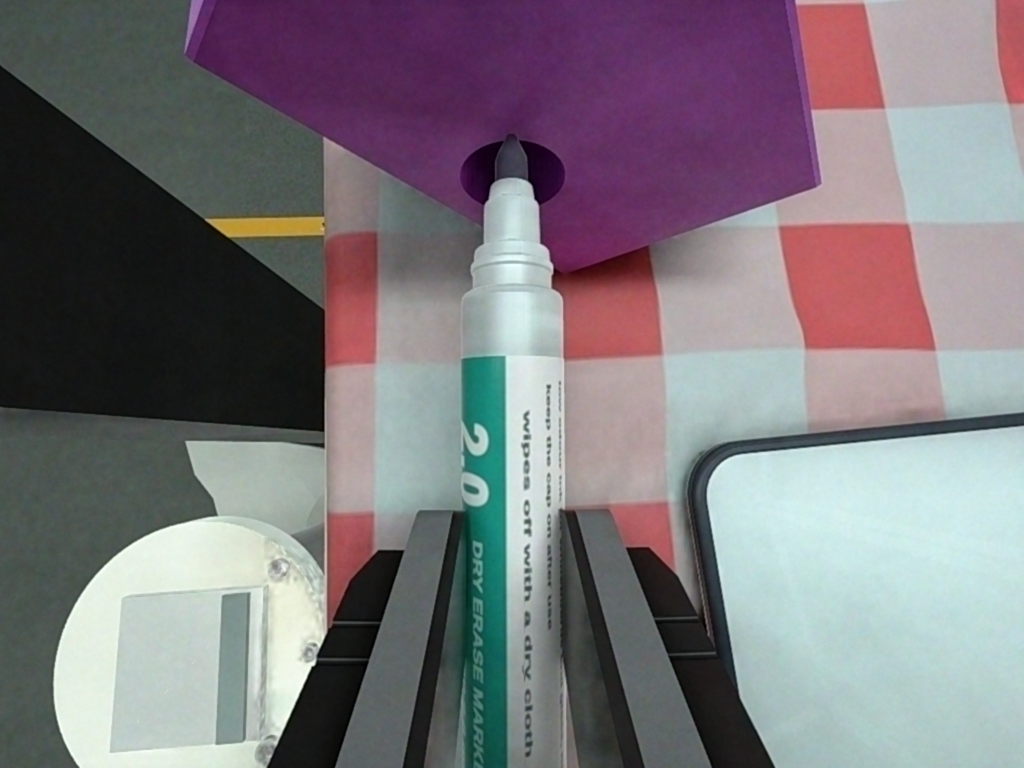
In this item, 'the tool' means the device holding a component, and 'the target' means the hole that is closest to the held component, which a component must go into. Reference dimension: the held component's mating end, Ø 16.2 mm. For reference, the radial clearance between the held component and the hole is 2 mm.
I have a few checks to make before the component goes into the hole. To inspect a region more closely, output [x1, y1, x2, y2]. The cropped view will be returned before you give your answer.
[170, 0, 800, 630]
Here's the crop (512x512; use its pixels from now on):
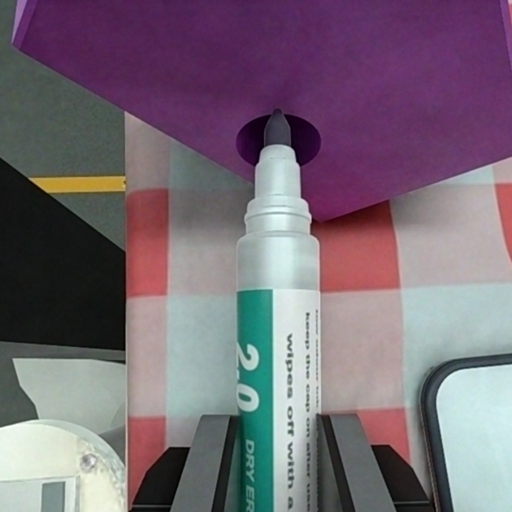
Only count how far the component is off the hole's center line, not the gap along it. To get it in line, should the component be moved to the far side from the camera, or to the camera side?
To the far side from the camera, 13 mm.
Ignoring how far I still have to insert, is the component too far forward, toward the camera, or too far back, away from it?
It's too far forward.
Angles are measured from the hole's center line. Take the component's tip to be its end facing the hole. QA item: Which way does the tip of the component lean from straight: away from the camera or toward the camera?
The tip leans 8° toward the camera.
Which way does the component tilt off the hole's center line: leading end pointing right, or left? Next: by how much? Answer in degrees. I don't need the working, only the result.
0°
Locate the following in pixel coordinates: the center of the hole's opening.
[278, 146]
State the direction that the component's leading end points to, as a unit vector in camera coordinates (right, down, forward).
[0.00, -1.00, 0.01]
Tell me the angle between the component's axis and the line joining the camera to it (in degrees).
57°
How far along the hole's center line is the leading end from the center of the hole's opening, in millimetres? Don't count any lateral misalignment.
2 mm
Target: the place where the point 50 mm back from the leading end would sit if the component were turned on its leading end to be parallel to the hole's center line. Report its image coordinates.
[280, 366]
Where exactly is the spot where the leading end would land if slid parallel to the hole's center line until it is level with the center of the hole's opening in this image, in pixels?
[277, 103]
